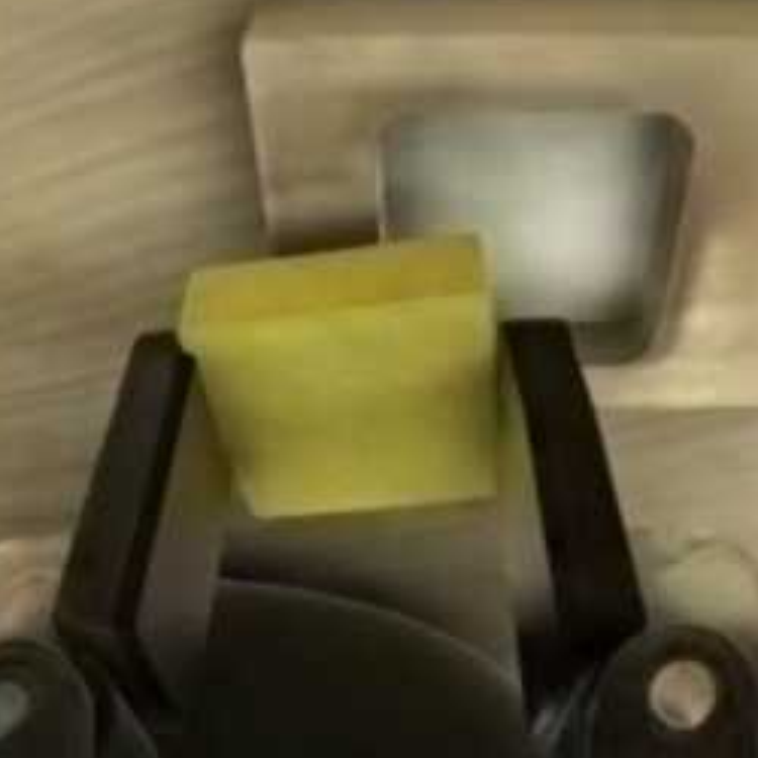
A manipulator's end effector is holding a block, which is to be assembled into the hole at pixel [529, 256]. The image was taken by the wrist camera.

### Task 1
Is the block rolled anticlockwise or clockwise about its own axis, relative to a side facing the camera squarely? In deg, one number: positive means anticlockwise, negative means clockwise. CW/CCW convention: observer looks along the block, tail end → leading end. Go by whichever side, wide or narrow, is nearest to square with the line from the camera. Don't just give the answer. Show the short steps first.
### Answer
Across its leading end, its midline runs from (228, 369) to (491, 338)
Square to the camera, that would run from (224, 353) to (490, 354)
So it's rolled about 10° anticlockwise
Answer: 10
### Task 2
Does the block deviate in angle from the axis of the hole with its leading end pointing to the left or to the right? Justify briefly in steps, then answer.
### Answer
Leading end at (357, 355)
10 mm back along its center line: (356, 421)
If it were straight, that would be at (350, 422)
The difference has a component of 6.6 px to the right
At about 9.5 px/mm, that's 6.6 / 9.5 = 0.7 mm
Its tail end leans asin(0.7 / 10) = 4° that way, so its leading end points to the left
Answer: left
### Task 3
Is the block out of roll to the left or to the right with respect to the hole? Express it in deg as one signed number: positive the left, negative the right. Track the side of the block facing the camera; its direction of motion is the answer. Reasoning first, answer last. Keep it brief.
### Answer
Across its leading end, its midline runs from (228, 369) to (491, 338)
Matched to the hole, that would run from (225, 359) to (491, 349)
So it's rolled about 6° to the left
Answer: 6
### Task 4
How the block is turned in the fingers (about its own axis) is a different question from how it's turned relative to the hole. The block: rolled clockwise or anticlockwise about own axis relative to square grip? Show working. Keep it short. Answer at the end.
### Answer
Across its leading end, its midline runs from (228, 369) to (491, 338)
Square in the fingers, that would run from (225, 360) to (491, 348)
So it's rolled about 6° anticlockwise
Answer: anticlockwise
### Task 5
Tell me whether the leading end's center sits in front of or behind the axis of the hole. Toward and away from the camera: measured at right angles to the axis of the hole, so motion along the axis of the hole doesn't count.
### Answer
behind
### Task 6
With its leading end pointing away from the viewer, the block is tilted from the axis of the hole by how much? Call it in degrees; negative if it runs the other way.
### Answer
1
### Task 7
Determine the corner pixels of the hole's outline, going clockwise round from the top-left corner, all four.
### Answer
(371, 114), (700, 115), (647, 367), (384, 368)
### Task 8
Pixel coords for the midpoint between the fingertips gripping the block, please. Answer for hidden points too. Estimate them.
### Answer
(357, 381)
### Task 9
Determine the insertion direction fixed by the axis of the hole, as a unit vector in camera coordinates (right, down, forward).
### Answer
[0.12, -0.62, 0.77]
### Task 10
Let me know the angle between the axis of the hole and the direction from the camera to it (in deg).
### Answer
39
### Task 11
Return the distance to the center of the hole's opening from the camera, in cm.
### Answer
9.5 cm
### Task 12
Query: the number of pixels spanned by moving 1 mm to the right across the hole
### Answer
8.9
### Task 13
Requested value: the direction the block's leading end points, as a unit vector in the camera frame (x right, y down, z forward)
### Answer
[0.05, -0.60, 0.80]
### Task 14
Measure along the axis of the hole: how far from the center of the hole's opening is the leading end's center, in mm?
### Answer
6.6 mm
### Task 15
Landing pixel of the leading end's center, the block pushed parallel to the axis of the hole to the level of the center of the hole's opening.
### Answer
(361, 315)
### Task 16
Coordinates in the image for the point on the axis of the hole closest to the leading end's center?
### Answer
(534, 295)
